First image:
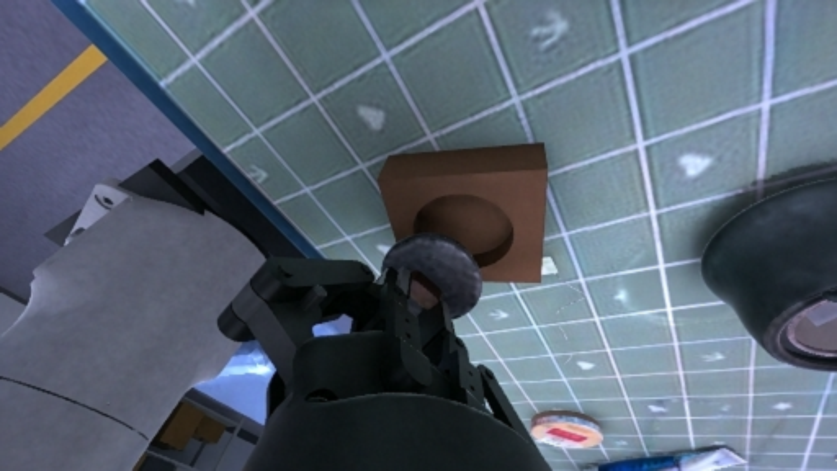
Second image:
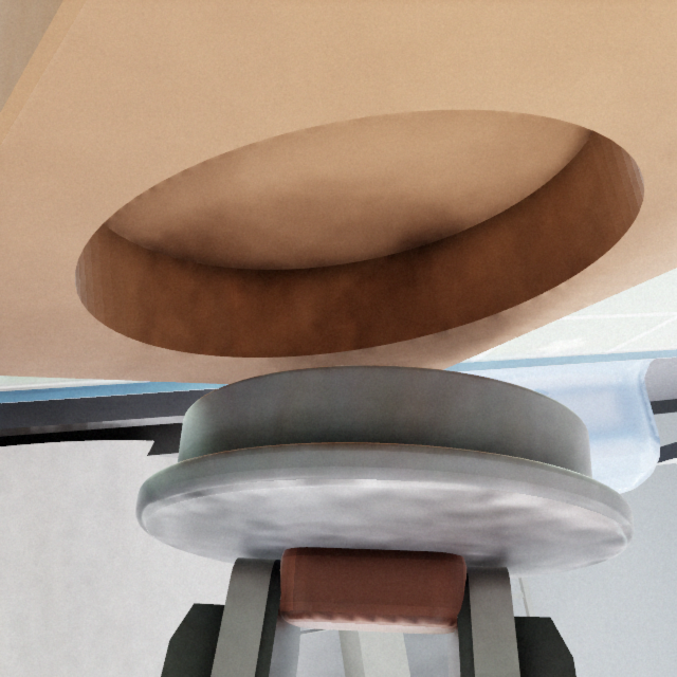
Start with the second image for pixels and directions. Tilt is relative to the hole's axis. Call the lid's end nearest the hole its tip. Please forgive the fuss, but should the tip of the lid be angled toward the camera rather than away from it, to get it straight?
Yes
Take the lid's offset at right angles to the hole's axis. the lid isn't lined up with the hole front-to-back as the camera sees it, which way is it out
back, away from the camera
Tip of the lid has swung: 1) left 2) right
2
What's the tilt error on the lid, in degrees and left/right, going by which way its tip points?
11° right
